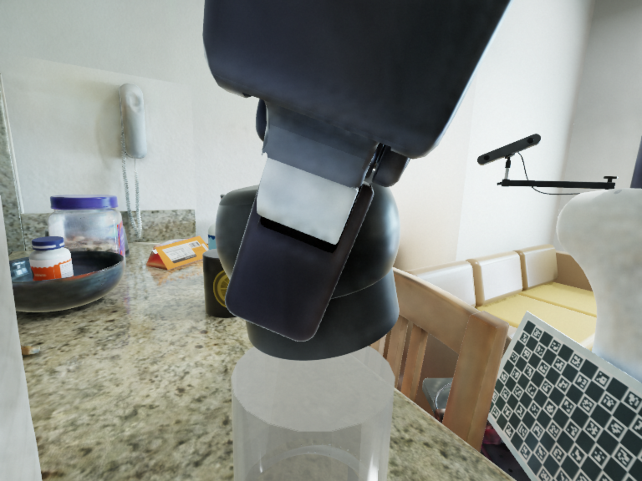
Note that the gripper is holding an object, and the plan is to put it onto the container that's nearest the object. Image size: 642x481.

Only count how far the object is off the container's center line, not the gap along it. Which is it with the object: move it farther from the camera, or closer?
Move it closer to the camera, 19.4 mm.

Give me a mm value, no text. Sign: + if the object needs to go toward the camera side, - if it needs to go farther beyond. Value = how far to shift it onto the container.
19.4

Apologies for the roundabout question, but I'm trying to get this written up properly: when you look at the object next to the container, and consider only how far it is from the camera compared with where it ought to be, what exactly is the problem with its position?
It's too far from the camera

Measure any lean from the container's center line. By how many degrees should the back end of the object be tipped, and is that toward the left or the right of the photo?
10°, toward the right.

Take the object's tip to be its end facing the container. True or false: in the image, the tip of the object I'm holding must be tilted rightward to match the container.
False

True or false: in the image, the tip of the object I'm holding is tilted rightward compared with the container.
True

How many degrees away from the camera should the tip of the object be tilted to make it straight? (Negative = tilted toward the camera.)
-3°

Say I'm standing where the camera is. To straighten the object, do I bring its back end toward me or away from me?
Away

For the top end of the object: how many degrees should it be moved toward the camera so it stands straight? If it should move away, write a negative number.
-3°

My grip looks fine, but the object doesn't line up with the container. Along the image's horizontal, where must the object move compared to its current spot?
To the left of it.

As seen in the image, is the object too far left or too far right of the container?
Too far right

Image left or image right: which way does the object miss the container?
Image right
